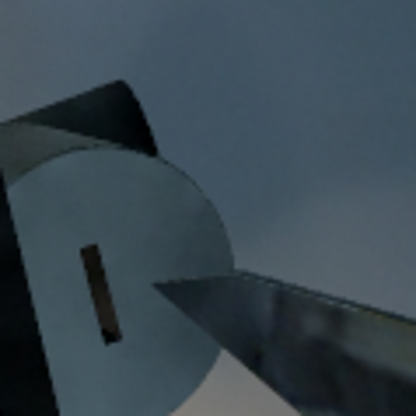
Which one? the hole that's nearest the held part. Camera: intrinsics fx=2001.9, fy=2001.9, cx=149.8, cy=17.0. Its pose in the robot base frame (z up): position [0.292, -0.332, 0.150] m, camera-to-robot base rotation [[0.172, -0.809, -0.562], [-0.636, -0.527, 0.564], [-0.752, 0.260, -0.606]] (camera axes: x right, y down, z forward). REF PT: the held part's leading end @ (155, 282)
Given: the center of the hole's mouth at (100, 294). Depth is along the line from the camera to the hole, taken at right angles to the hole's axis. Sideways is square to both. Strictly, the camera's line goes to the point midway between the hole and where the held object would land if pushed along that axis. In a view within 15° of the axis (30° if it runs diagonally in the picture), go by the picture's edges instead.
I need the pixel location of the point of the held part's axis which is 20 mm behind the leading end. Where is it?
(256, 325)
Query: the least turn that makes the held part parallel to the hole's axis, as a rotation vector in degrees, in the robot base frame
[-7, -3, 6]
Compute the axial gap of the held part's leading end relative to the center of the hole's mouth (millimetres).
4.8
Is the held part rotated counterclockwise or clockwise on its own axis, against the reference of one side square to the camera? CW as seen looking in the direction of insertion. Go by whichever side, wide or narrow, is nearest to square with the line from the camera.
Counterclockwise
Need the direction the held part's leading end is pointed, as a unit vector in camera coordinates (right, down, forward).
[-0.50, -0.10, 0.86]
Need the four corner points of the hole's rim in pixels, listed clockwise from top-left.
(79, 248), (97, 242), (122, 339), (104, 346)
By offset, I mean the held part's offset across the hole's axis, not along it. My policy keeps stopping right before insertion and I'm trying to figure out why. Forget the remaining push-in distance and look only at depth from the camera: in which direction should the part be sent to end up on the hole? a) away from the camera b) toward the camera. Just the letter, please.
b
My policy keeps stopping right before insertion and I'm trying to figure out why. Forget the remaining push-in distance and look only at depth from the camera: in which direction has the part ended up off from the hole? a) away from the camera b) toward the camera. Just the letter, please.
a
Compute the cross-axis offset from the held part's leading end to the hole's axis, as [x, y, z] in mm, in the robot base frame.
[-1.3, 0.7, 4.5]
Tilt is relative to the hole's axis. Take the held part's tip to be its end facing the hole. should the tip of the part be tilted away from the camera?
yes
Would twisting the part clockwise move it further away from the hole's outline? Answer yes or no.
Yes
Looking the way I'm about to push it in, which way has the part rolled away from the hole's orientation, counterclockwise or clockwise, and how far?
Clockwise, 14°.
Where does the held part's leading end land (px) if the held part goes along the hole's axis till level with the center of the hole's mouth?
(138, 275)
